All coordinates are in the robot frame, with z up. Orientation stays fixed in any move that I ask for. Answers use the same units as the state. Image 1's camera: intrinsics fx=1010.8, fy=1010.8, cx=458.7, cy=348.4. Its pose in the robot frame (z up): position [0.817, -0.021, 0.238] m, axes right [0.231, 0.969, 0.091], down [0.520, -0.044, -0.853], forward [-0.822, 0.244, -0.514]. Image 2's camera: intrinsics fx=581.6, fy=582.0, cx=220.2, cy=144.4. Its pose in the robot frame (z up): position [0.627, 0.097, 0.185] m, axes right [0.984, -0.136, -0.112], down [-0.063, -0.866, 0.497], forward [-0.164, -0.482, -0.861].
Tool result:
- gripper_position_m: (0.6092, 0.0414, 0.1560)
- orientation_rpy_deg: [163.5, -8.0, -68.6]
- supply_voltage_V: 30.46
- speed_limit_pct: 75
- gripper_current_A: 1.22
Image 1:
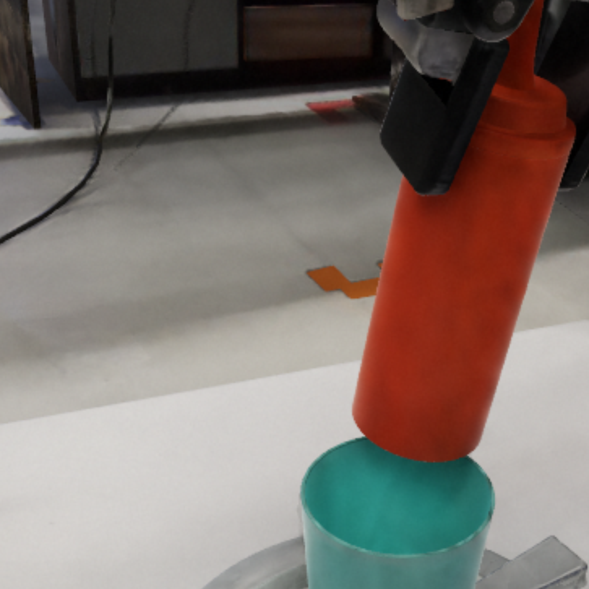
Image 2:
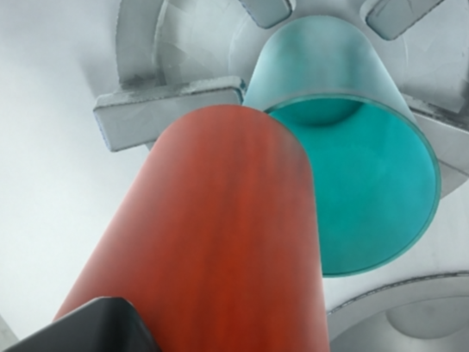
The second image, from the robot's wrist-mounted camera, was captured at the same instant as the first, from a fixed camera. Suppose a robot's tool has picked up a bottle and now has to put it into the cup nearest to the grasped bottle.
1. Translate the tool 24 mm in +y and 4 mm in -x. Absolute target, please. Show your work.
Now at (0.6092, 0.0414, 0.1560)
Move by (-0.0040, 0.0240, 0.0000)
x: 0.6092 - 0.0040 = 0.6052
y: 0.0414 + 0.0240 = 0.0654
z: 0.1560 + 0.0000 = 0.1560
Final answer: (0.6052, 0.0654, 0.1560)
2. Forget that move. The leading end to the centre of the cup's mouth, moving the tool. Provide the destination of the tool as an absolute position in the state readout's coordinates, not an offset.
(0.6288, 0.0333, 0.1495)
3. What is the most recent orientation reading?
[163.5, -8.0, -68.6]
